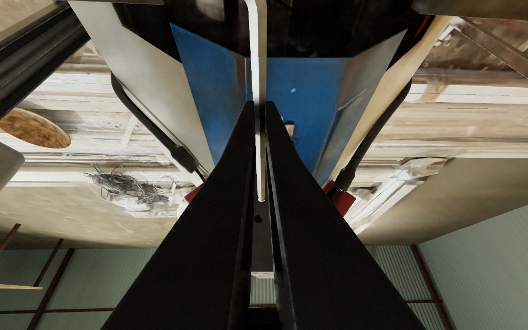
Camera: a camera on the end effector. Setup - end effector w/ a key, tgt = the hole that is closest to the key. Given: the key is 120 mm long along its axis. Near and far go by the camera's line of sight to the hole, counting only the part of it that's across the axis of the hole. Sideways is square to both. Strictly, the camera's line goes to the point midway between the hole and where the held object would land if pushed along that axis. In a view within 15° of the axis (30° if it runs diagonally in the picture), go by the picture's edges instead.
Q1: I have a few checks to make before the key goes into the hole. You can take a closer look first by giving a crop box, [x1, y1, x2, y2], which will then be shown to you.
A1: [230, 150, 330, 250]
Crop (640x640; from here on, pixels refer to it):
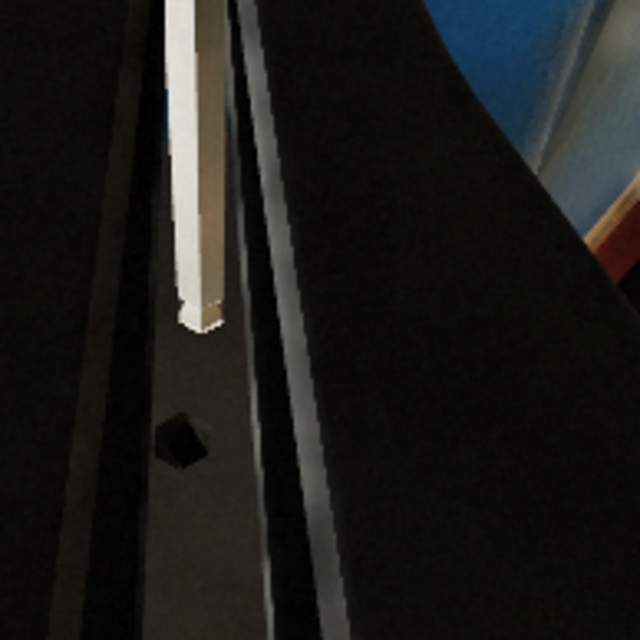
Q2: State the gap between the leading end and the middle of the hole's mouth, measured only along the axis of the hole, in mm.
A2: 13.1 mm
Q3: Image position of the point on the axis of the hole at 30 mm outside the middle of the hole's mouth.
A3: [118, 335]
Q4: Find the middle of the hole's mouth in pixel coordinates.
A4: [181, 440]
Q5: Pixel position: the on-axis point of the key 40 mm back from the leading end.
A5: [197, 110]
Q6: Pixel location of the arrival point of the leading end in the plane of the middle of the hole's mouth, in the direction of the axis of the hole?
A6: [222, 363]
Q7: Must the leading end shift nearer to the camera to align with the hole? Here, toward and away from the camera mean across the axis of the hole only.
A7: Yes
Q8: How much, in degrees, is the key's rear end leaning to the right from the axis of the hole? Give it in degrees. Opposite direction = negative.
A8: +10
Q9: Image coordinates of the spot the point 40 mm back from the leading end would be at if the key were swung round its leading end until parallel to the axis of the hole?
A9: [112, 124]
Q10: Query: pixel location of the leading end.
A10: [201, 317]
